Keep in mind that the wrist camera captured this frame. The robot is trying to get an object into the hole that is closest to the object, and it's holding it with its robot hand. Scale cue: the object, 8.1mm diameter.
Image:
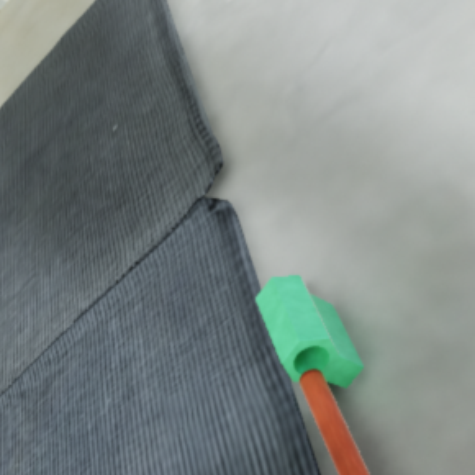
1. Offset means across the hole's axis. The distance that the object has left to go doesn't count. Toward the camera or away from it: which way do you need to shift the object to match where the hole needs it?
Toward
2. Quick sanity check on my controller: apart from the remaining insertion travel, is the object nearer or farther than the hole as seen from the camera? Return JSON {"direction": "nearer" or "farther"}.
{"direction": "farther"}
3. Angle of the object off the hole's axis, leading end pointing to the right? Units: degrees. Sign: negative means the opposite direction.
0
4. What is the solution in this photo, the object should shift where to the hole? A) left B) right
B
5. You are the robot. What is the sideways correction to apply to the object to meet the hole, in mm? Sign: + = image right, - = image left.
+2 mm
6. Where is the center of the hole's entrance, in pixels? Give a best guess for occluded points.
(311, 360)
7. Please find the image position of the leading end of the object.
(310, 377)
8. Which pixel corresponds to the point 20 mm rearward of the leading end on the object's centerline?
(330, 420)
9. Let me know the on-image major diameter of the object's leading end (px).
25 px
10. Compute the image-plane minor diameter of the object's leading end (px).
18 px
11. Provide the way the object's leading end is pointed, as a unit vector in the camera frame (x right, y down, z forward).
[-0.30, -0.60, 0.74]
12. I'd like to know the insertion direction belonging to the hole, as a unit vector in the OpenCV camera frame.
[-0.29, -0.60, 0.75]
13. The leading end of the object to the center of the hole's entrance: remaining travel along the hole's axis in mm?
1 mm
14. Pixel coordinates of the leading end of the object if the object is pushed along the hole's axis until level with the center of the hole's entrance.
(309, 374)
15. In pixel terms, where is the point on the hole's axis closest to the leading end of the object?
(312, 363)
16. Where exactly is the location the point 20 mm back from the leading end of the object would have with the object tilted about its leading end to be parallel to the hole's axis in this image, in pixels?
(329, 420)
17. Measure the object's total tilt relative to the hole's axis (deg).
1°
